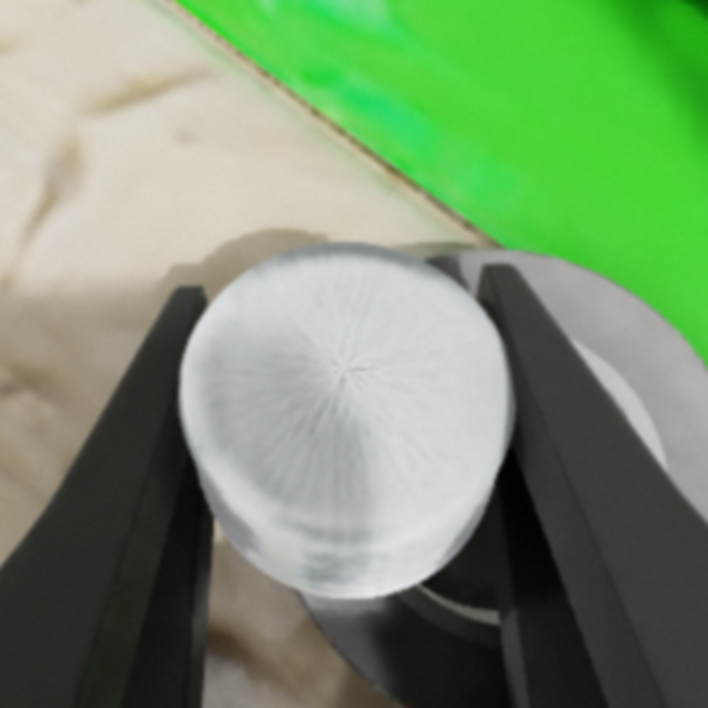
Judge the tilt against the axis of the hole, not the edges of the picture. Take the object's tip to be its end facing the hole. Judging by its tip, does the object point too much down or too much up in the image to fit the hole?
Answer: down

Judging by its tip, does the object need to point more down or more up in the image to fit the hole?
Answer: up

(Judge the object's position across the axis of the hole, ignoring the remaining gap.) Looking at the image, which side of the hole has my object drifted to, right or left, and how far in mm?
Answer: Left, 19.0 mm

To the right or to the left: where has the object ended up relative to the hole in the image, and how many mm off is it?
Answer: To the left, 19.0 mm

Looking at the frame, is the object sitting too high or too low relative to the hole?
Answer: Too high

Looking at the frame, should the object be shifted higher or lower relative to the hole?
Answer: Lower

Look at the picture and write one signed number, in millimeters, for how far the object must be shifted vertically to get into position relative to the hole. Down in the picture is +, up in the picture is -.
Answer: +3.4 mm
